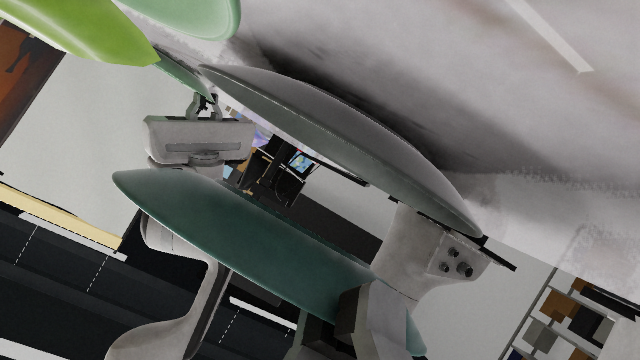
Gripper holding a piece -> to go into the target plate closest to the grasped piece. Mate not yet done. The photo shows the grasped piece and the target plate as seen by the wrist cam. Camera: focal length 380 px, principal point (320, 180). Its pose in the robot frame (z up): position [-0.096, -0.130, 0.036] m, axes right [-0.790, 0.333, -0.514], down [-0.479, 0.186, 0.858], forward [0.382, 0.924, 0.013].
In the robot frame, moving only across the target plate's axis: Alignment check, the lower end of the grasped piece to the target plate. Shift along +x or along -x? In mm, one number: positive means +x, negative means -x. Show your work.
Move right ≈ 1.7 mm, along [-0.92, 0.38, 0.00]
Move to the far side ≈ 16.3 mm, along [0.38, 0.92, 0.00]
x: 1.7 × -0.92 + 16.3 × 0.38 = 4.6 mm
Final answer: 4.6

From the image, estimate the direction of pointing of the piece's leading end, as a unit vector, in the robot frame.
[0.07, 0.12, -0.99]

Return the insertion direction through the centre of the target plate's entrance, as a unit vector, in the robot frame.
[0.00, 0.00, -1.00]

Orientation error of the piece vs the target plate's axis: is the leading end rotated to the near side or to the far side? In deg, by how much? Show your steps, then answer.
If it were straight, the piece would be seen about 98° from end-on
It's seen about 90° from end-on
Its rear end leans 98 - 90 = 8° to the near side, so its leading end points to the far side
Final answer: 8° to the far side

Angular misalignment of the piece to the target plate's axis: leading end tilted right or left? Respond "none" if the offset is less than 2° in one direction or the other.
none

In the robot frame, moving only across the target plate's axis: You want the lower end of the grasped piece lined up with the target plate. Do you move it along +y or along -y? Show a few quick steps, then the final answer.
Move right ≈ 1.7 mm, along [-0.92, 0.38, 0.00]
Move to the far side ≈ 16.3 mm, along [0.38, 0.92, 0.00]
y: 1.7 × 0.38 + 16.3 × 0.92 = 15.6 mm
Final answer: +y

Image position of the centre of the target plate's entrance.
(336, 156)

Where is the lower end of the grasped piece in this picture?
(293, 221)

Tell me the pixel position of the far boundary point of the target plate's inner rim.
(332, 161)

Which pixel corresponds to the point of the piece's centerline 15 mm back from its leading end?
(280, 245)

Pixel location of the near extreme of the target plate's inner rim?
(345, 143)

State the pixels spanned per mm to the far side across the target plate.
0.1

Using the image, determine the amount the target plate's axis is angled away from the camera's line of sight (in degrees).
86

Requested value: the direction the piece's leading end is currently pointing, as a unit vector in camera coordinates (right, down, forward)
[0.49, -0.86, 0.12]

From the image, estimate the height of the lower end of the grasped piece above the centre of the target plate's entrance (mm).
44.3

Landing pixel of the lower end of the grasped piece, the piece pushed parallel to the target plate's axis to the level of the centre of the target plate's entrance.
(335, 152)

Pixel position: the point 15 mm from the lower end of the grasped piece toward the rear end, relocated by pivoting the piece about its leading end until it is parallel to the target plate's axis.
(280, 244)
